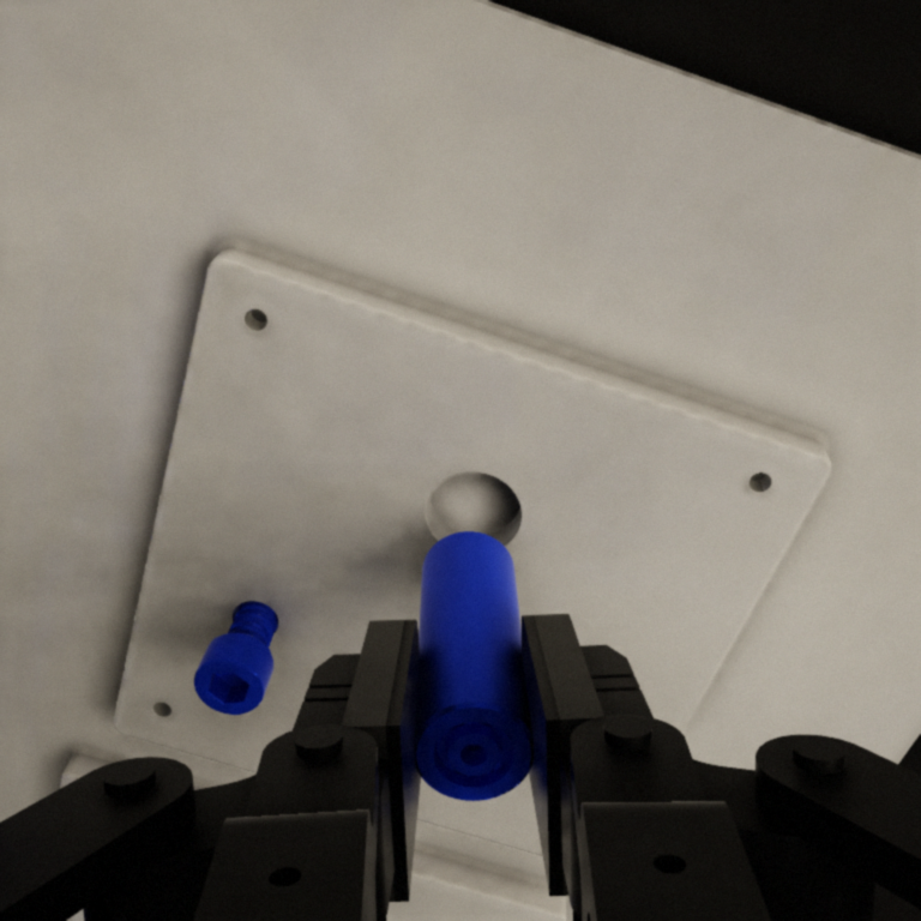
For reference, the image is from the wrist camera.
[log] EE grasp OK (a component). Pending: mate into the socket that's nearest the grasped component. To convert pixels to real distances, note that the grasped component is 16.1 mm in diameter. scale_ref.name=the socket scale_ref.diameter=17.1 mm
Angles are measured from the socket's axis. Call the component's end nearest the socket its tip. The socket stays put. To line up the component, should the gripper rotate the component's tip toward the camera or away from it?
Rotate the tip 5° toward the camera.
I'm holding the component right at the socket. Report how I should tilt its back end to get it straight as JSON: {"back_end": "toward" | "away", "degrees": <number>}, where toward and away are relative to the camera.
{"back_end": "away", "degrees": 5}
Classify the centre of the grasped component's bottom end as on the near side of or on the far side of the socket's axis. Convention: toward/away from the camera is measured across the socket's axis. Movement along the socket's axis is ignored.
far side
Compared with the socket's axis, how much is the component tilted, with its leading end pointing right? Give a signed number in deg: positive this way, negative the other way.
-4
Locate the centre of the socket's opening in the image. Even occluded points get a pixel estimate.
(473, 514)
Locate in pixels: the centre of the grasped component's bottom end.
(468, 571)
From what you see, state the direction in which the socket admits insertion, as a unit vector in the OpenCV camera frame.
[0.08, -0.47, 0.88]
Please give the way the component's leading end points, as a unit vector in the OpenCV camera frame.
[-0.01, -0.39, 0.92]
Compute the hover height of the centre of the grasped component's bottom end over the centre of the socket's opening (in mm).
10.1 mm
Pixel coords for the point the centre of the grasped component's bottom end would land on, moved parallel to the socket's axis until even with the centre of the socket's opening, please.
(472, 540)
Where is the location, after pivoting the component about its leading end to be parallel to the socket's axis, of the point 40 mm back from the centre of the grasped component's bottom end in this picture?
(447, 730)
